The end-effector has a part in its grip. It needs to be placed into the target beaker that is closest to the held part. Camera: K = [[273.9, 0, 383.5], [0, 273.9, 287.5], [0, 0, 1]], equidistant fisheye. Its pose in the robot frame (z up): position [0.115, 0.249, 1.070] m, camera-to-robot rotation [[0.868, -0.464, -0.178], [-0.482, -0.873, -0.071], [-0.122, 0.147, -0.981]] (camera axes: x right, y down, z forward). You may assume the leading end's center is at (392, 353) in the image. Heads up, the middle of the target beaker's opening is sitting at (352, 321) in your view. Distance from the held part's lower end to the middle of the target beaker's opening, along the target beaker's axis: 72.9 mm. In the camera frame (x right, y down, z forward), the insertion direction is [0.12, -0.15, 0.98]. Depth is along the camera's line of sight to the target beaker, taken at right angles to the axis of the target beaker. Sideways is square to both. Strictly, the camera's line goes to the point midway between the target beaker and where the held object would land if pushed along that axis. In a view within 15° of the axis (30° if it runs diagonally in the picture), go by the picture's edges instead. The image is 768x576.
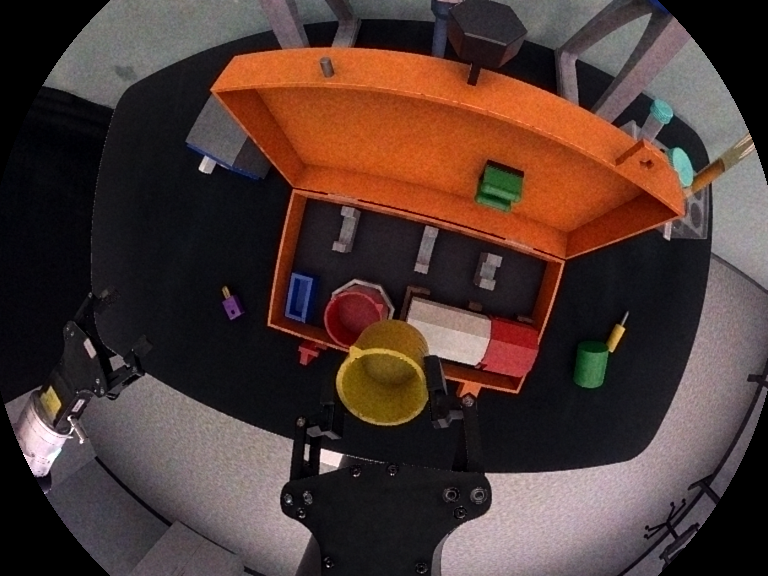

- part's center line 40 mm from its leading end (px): (382, 387)
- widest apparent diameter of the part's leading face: 74 px
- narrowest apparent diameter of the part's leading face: 65 px
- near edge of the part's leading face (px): (410, 324)
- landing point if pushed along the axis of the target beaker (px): (399, 323)
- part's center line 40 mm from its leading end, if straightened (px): (384, 383)
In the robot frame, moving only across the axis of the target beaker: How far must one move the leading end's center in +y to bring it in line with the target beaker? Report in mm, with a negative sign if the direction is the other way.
21.5
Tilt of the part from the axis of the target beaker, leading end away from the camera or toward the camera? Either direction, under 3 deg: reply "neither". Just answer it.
toward
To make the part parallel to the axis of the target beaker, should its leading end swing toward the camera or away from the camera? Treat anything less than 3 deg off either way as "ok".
away
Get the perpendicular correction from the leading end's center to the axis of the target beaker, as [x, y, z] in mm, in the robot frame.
[-37.5, 21.5, 0.0]
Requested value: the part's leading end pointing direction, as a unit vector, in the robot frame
[0.06, 0.05, -1.00]
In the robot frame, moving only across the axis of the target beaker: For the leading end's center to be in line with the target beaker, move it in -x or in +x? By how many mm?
-x, 37.5 mm
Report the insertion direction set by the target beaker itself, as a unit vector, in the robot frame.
[0.00, 0.00, -1.00]
